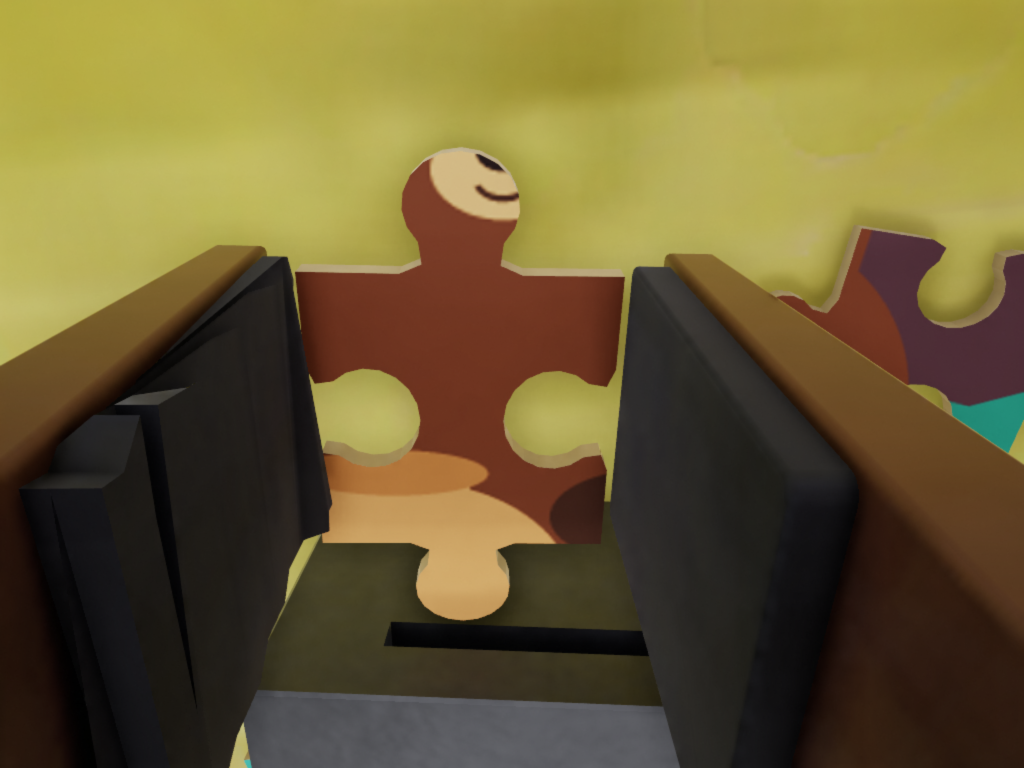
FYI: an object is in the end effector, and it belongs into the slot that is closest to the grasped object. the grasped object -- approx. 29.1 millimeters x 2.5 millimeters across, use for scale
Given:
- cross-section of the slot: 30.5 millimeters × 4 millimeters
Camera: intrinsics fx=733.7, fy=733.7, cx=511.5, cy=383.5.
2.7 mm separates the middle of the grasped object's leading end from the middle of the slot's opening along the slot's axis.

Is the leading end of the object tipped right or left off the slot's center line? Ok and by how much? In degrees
1° left

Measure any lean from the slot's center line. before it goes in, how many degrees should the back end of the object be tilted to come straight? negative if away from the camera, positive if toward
-2°

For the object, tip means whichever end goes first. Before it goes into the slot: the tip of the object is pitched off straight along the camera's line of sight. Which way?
Away from the lens

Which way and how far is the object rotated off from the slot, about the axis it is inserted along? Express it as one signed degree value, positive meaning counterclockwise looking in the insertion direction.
+4°

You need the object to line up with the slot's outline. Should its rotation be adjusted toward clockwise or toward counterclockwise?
It should be adjusted toward clockwise.

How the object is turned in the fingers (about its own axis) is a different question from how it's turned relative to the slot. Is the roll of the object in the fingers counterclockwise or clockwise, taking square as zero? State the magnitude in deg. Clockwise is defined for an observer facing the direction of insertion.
1° clockwise

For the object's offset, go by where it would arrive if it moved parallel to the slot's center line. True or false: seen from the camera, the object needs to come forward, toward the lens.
True

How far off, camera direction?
1.3 mm too far from the camera.
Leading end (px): [463, 612]
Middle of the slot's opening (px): [521, 638]
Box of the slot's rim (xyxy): [383, 621, 661, 656]
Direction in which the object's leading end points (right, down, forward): [-0.02, 0.91, 0.42]
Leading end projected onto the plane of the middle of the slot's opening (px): [463, 631]
